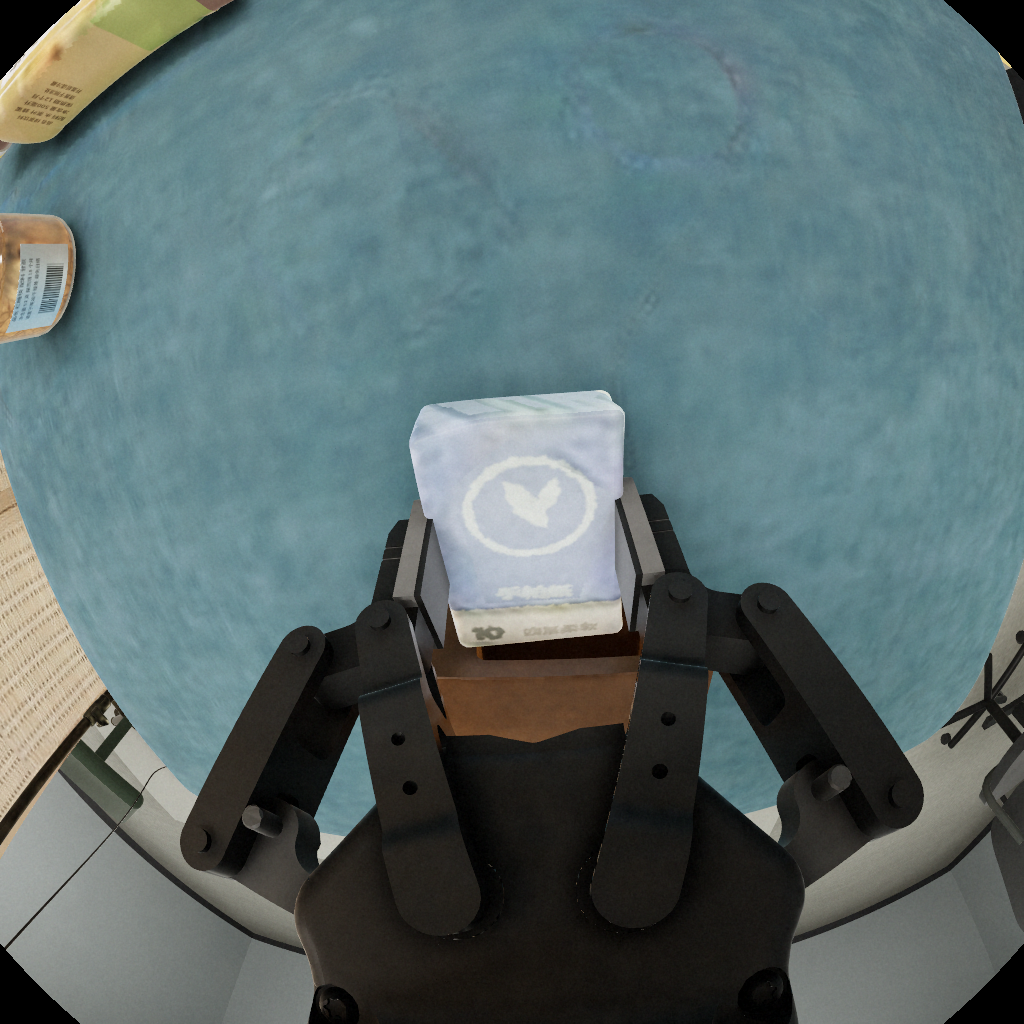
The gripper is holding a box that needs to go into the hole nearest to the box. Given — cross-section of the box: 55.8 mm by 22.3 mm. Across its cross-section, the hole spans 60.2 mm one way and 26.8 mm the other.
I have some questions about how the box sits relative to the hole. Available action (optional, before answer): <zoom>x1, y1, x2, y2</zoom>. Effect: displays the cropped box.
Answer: <zoom>240, 270, 730, 760</zoom>
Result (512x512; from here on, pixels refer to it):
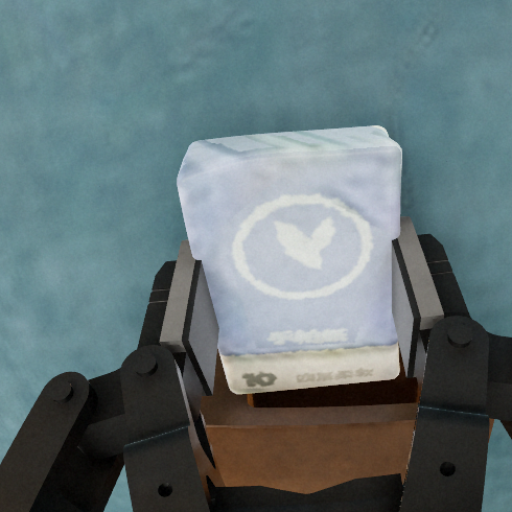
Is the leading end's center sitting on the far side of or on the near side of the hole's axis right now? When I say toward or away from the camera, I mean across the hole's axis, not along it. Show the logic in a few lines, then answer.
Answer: Leading end at [311, 367], hole at [336, 380]
Gap along the axis ≈ 3.9 mm
Pushed straight in, it lands at [311, 377]
Its miss has a component of 4.1 px to the far side
Scale that way ≈ 1.85 px/mm
Offset = 4.1 / 1.85 = 2.2 mm
=> Far side
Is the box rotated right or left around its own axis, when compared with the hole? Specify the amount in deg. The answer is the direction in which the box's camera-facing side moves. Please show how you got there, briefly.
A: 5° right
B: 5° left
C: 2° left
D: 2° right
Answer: Across its leading end, its midline runs from [230, 373] to [393, 359]
Matched to the hole, that would run from [230, 371] to [393, 361]
So it's rolled about 2° right
=> D
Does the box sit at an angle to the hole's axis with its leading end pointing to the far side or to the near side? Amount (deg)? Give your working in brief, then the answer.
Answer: If it were straight, the box would be seen about 54° from end-on
It's seen about 45° from end-on
Its tail end leans 54 - 45 = 9° to the near side, so its leading end points to the far side
=> Far side, 9°
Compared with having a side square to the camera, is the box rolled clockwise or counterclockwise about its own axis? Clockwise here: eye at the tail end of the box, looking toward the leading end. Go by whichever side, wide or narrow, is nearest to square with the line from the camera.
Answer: Clockwise
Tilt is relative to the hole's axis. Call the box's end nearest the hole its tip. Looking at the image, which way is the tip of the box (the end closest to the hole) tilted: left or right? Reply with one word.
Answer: right
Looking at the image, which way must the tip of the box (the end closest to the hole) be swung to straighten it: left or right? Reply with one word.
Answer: left
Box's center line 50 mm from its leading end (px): [295, 232]
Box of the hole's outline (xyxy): [247, 353, 431, 407]
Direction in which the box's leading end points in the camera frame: [0.12, 0.85, 0.51]
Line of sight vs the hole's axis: 52°
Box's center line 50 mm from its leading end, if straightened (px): [304, 220]
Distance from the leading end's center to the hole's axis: 8.3 mm
